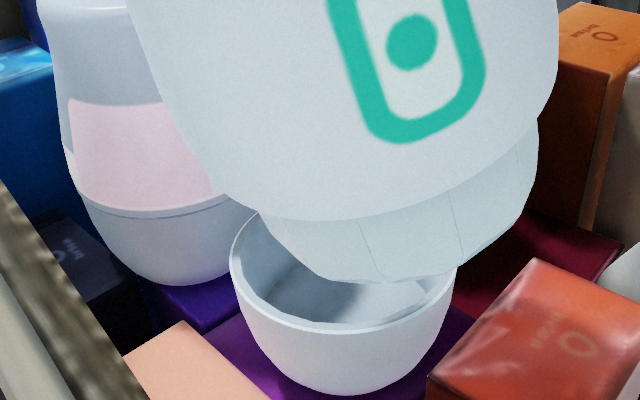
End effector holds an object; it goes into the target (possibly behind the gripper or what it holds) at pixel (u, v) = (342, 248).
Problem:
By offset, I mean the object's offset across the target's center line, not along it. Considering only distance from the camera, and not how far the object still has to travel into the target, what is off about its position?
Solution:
It is too close to the camera
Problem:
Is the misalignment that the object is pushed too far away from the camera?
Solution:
No
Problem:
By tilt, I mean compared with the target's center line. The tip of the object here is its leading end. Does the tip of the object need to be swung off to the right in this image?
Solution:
No.
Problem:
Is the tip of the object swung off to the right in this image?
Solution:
Yes.
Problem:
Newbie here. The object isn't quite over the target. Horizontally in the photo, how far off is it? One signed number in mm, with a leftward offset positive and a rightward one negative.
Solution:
-10.7 mm
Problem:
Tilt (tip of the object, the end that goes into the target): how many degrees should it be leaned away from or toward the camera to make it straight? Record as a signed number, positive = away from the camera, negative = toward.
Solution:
-12°
